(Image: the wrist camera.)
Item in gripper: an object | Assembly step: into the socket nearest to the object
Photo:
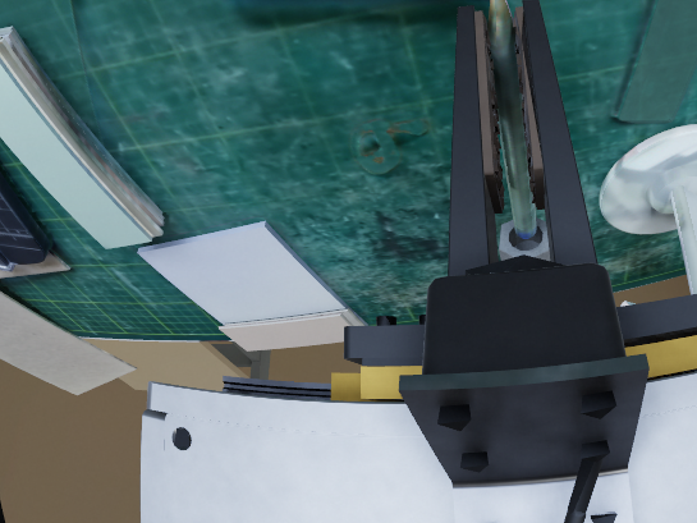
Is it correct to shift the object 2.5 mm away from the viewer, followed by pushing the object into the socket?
Not yet. That move goes the wrong way. Tilt the object's tail end 11 degrees away from the viewer, pivoting on its leading end. Shift the object 2.5 mm toward the viewer. Then slide it straight in.
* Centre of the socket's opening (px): [525, 236]
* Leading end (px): [526, 230]
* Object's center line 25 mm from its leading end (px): [522, 205]
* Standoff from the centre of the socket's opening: 1.2 mm
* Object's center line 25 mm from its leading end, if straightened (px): [521, 195]
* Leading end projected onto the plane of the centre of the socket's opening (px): [526, 231]
